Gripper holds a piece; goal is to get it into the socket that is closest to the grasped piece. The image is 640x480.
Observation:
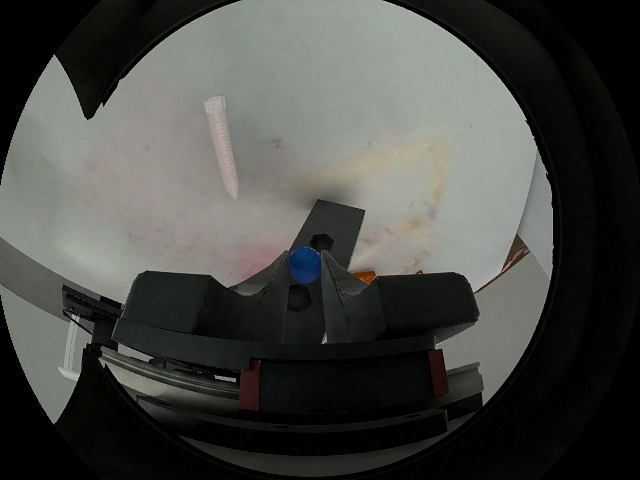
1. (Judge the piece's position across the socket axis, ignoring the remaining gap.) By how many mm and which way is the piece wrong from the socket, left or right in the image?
9.2 mm right

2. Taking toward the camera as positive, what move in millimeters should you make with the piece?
6.8 mm

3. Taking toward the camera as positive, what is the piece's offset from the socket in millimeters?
-6.8 mm
